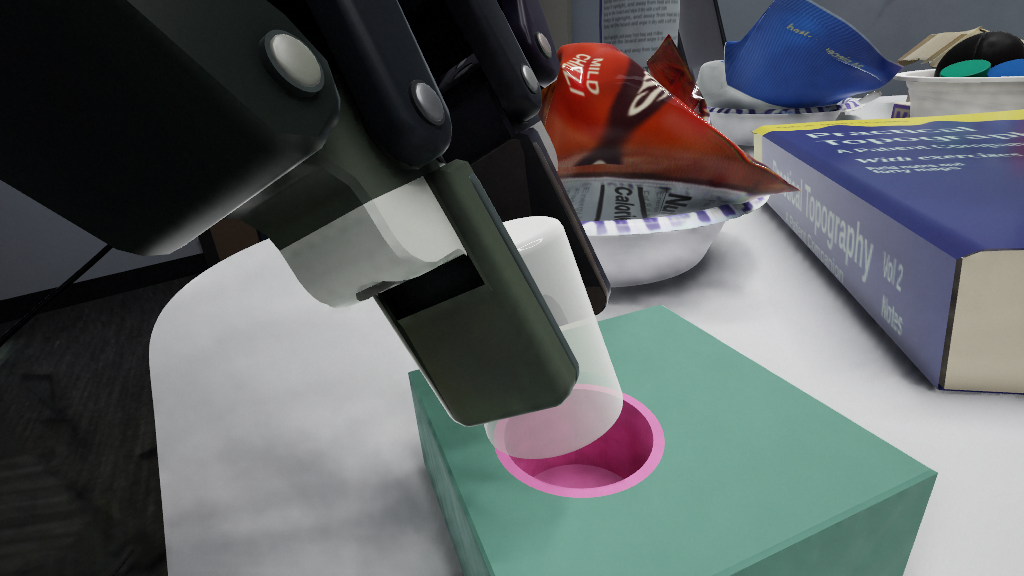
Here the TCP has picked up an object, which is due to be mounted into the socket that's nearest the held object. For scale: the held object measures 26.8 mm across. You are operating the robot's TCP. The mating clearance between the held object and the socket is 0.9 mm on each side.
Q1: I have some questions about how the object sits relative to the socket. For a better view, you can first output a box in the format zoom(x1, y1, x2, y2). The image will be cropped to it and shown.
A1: zoom(340, 186, 730, 576)
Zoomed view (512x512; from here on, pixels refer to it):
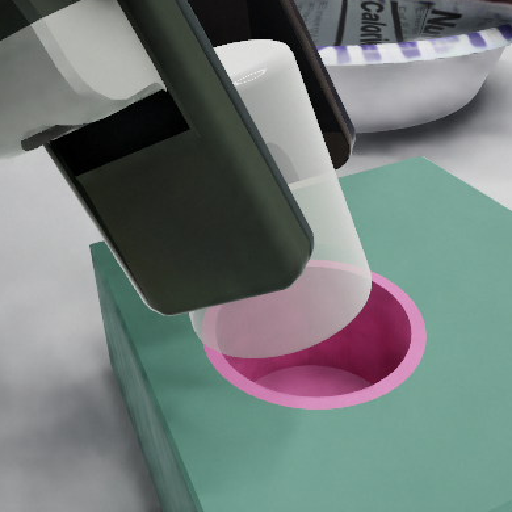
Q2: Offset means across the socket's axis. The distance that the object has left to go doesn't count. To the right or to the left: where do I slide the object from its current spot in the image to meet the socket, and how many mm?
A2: To the right, 4.4 mm
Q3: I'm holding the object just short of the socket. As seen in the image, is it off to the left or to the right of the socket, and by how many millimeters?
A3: To the left, 4.4 mm
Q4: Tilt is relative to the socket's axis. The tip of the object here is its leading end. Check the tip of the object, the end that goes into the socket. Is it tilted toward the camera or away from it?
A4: Toward the camera
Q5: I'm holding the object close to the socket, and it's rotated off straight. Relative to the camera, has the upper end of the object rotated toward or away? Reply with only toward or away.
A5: away
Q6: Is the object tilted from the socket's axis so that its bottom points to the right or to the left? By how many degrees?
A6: right, 13°
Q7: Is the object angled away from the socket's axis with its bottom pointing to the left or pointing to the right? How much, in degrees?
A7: right, 13°
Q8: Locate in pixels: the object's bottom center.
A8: (280, 294)
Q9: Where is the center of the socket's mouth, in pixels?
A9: (311, 323)
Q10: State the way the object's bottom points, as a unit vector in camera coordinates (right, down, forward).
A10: [0.29, 0.90, 0.33]
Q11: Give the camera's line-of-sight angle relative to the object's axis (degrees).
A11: 57°
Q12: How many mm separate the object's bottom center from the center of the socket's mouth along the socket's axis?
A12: 5.3 mm
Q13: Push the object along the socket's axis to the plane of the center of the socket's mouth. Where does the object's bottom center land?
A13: (281, 323)
